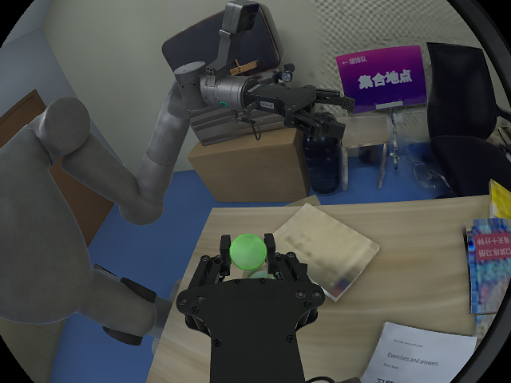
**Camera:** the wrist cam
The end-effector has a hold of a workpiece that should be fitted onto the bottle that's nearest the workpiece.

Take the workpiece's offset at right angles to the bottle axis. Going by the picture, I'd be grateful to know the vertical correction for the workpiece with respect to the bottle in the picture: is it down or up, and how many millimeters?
Down, 15 mm
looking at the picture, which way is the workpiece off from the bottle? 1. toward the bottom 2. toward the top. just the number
2
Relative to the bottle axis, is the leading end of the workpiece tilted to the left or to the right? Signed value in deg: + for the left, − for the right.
20
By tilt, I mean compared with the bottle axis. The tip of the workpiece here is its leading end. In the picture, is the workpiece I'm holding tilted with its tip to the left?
Yes
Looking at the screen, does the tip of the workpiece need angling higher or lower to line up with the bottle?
Lower
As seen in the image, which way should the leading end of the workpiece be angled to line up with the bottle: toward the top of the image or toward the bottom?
bottom
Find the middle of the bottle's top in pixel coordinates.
(254, 276)
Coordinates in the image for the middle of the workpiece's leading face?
(247, 253)
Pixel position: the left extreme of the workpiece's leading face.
(230, 255)
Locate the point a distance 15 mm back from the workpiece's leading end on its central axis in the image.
(247, 251)
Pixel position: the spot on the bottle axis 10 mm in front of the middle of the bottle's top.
(250, 272)
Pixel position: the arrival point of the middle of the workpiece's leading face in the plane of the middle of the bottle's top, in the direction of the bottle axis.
(254, 261)
